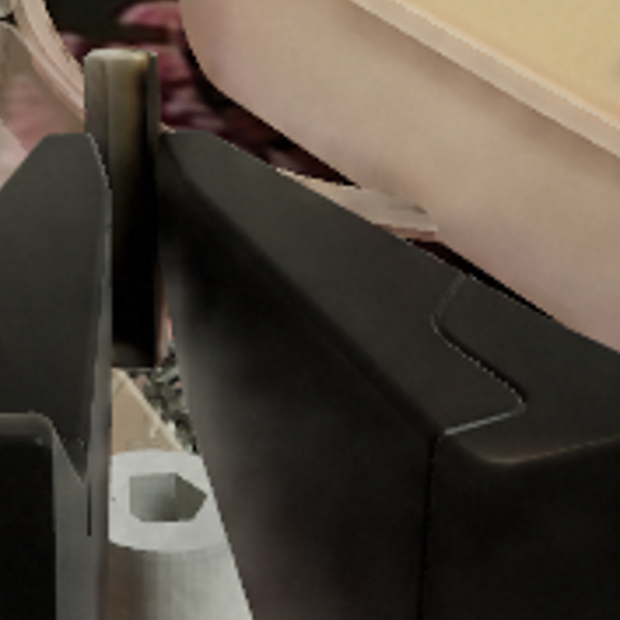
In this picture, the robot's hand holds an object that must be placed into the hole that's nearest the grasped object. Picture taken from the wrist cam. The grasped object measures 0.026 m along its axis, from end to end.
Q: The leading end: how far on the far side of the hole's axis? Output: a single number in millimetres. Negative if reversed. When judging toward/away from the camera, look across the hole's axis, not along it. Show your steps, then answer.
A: Leading end at [131, 359], hole at [160, 497]
Gap along the axis ≈ 11.2 mm
Pushed straight in, it lands at [135, 486]
Its miss has a component of 10.5 px farther from the camera
Scale that way ≈ 6.48 px/mm
Offset = 10.5 / 6.48 = 1.6 mm
Answer: +1.6
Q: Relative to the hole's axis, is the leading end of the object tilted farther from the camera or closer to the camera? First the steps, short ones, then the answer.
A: If it were straight, the object would be seen about 65° from end-on
It's seen about 70° from end-on
Its tail end leans 70 - 65 = 5° farther from the camera, so its leading end points closer to the camera
Answer: Closer
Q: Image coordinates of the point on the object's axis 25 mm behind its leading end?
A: [120, 64]
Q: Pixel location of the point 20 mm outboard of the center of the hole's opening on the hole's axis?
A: [152, 265]
